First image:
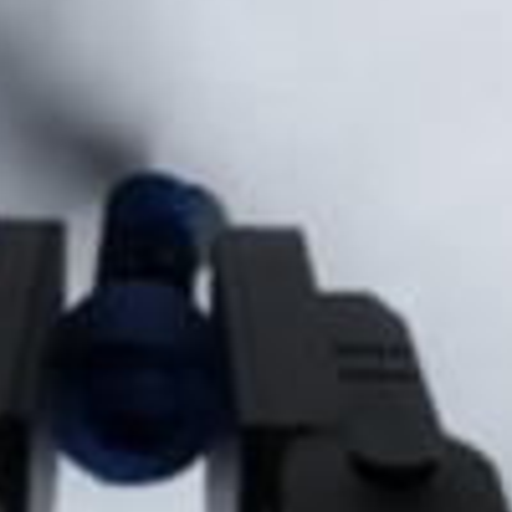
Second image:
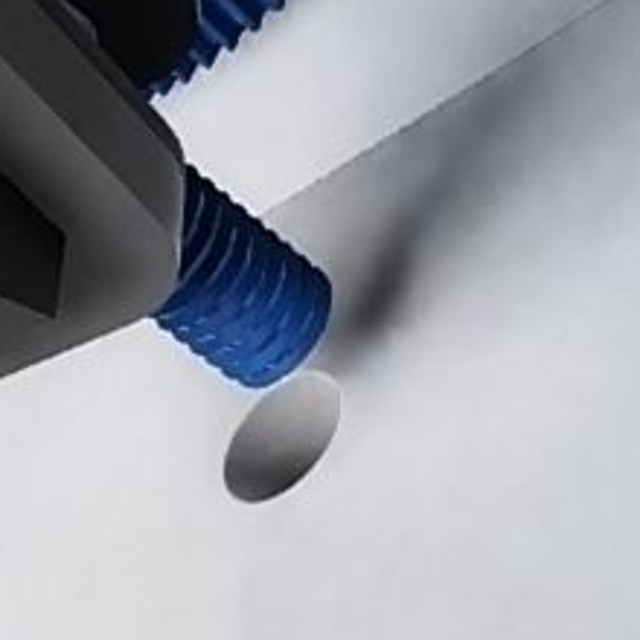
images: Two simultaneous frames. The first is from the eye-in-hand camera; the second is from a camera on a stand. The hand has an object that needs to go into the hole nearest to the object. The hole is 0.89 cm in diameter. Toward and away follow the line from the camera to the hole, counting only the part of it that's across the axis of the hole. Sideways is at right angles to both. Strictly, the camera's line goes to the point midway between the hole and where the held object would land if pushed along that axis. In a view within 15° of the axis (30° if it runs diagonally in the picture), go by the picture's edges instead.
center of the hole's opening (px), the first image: (178, 229)
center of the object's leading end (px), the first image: (152, 212)
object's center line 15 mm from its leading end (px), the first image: (142, 311)
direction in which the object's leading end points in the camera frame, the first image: [0.04, -0.34, 0.94]
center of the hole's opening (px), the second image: (279, 435)
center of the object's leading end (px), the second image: (280, 329)
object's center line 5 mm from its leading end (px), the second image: (220, 282)
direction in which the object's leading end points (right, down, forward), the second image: [0.73, 0.53, 0.43]
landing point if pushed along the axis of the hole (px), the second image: (339, 378)
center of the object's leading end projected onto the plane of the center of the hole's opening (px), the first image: (155, 182)
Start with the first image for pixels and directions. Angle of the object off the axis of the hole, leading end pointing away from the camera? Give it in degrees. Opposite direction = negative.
-1
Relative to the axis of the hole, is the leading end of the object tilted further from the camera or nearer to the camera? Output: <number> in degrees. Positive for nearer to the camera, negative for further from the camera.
1
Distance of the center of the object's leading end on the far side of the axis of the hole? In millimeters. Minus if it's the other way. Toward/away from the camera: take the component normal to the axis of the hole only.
-4.3
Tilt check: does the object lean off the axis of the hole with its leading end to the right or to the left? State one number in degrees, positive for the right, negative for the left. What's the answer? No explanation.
-1
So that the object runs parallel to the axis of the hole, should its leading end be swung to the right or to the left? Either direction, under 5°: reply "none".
none
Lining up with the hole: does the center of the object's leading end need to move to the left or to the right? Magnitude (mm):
2.4 mm right
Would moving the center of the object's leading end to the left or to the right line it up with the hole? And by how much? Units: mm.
2.4 mm right
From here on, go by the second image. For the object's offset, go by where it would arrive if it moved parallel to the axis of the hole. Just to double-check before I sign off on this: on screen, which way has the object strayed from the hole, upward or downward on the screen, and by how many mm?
Upward, 4.9 mm
